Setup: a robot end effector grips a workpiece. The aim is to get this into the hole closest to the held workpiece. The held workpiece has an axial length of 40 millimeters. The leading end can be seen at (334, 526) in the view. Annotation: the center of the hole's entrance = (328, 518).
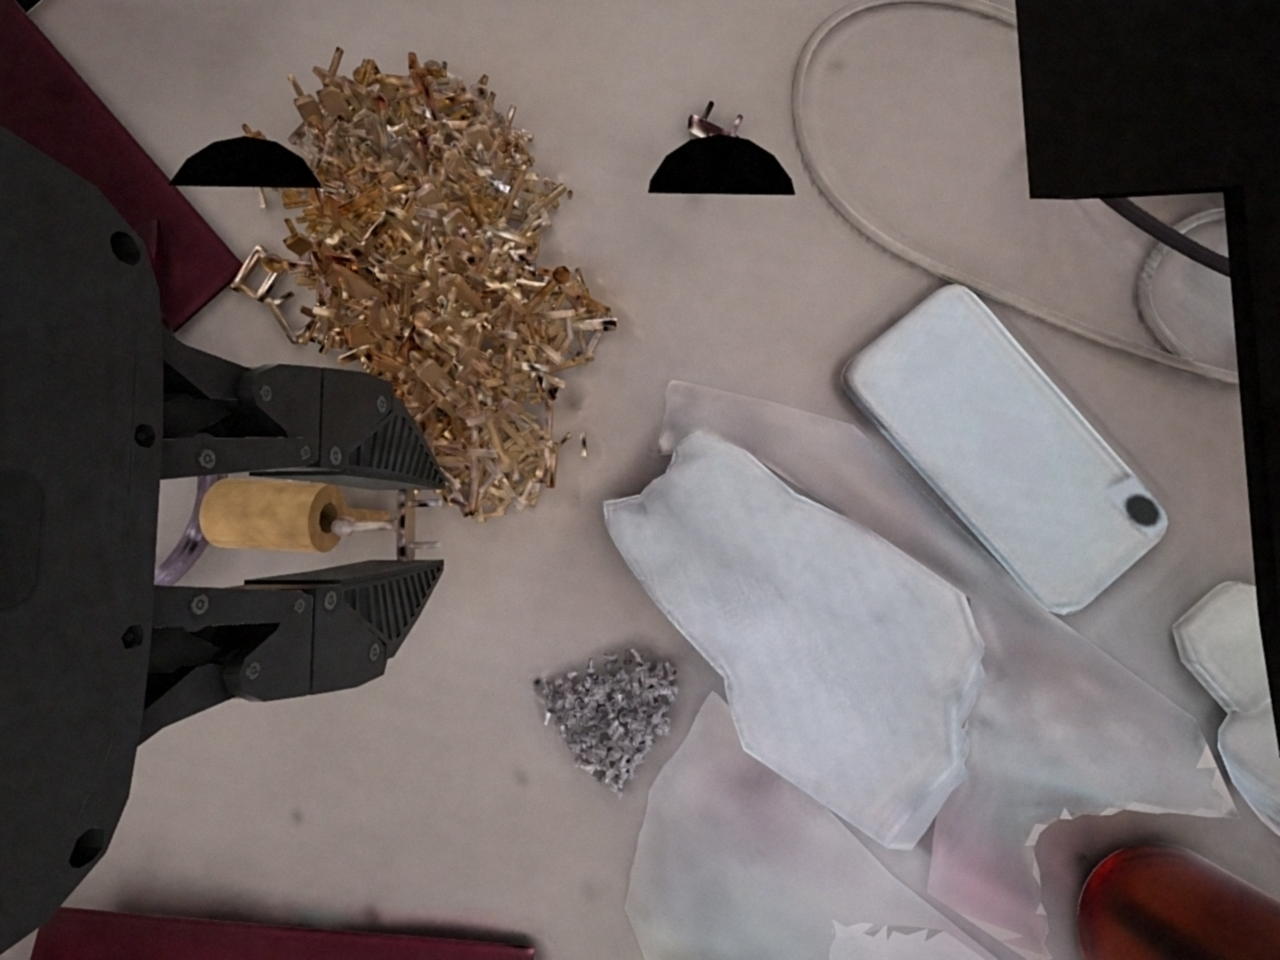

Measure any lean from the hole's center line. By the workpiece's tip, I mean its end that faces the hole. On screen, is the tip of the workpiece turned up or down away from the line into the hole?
down
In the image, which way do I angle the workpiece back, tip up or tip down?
Tip up
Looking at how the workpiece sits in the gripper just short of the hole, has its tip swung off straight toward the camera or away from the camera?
Its tip has swung 4° away from the camera.
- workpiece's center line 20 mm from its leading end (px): (387, 525)
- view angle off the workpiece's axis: 57°
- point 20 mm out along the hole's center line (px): (383, 521)
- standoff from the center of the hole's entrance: 2.3 mm
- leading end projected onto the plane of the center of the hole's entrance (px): (328, 526)
